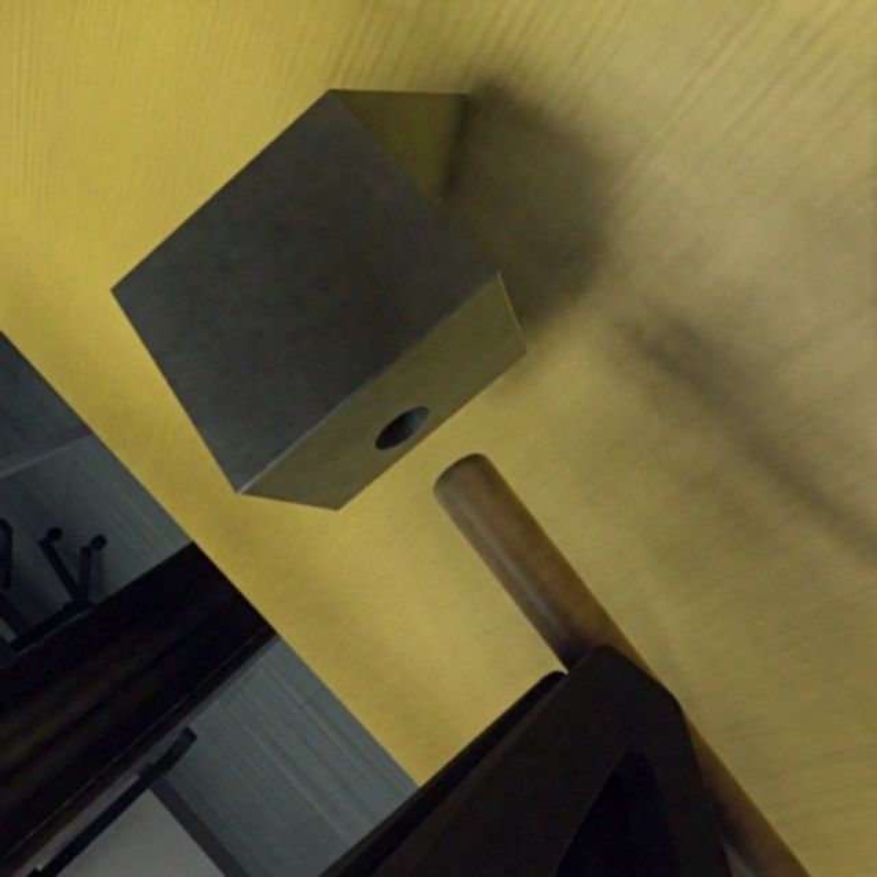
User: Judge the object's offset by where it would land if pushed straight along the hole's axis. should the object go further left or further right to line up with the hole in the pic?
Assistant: further left
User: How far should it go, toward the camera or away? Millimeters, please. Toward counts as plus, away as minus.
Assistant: -6.5 mm
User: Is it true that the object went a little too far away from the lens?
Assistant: No
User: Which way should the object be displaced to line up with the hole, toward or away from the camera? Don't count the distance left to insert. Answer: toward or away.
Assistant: away
